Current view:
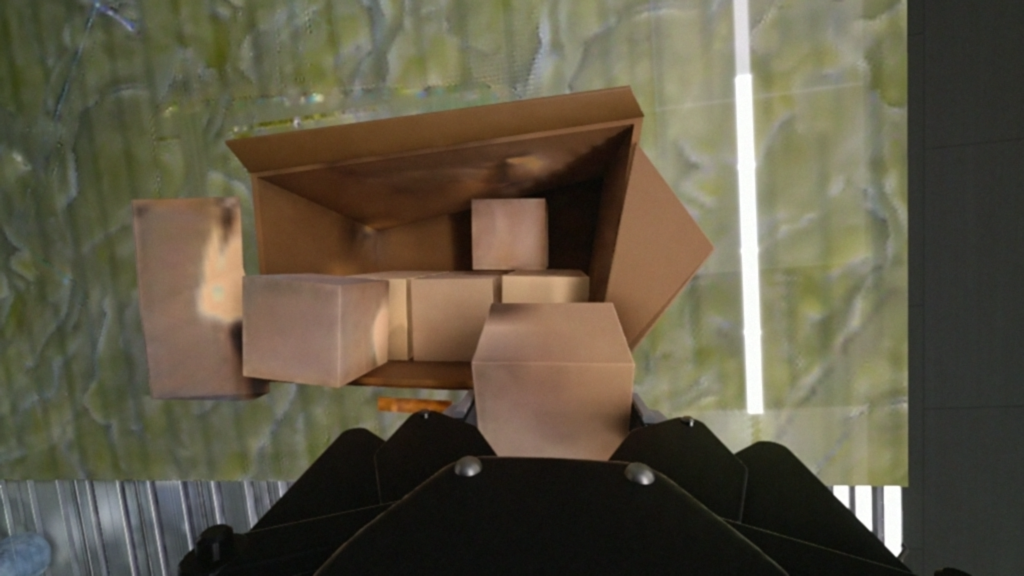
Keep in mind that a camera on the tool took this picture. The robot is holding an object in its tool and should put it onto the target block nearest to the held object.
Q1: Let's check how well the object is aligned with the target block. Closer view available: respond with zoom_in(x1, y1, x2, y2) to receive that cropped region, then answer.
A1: zoom_in(420, 210, 650, 440)
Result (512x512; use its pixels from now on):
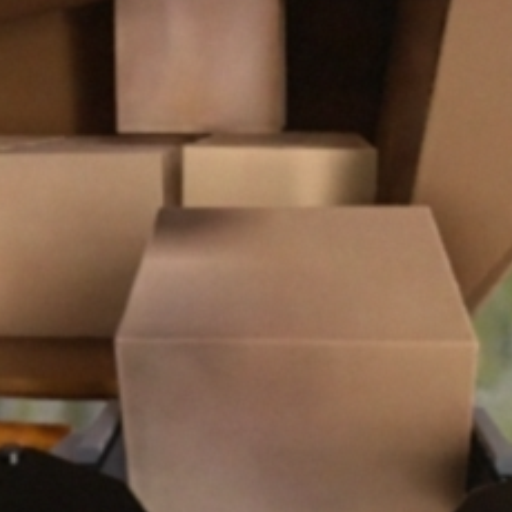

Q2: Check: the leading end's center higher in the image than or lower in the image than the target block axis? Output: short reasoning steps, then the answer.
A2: Leading end at (292, 316), target block at (276, 243)
Gap along the axis ≈ 47.0 mm
Pushed straight on, it lands at (295, 275)
Its miss has a component of 31.6 px down in the image
Scale that way ≈ 3.39 px/mm
Offset = 31.6 / 3.39 = 9.3 mm
Answer: Lower

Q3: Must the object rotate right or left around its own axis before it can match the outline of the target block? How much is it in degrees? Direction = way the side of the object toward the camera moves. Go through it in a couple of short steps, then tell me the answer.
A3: Across its leading end, its midline runs from (166, 315) to (422, 317)
Matched to the target block, that would run from (166, 312) to (422, 320)
So it's rolled about 2° left
Answer: 2 degrees right

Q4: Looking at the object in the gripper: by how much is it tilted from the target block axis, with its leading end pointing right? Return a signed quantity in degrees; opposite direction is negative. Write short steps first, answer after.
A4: Leading end at (292, 316)
50 mm back along its center line: (293, 459)
If it were straight, that would be at (286, 387)
The difference has a component of 7.2 px right
At about 5.53 px/mm, that's 7.2 / 5.53 = 1.3 mm
Its tail end leans asin(1.3 / 50) = 1° that way, so its leading end points left
Answer: -1

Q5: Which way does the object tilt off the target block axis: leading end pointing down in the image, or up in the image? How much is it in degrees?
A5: 17 degrees up

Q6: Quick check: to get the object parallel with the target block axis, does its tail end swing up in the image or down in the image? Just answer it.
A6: Up

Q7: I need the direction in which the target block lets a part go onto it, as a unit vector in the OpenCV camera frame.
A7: [0.12, -0.09, 0.99]

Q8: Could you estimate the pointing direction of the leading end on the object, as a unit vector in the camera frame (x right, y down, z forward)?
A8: [0.09, -0.38, 0.92]

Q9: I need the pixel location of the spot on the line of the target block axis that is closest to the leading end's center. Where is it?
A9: (268, 277)
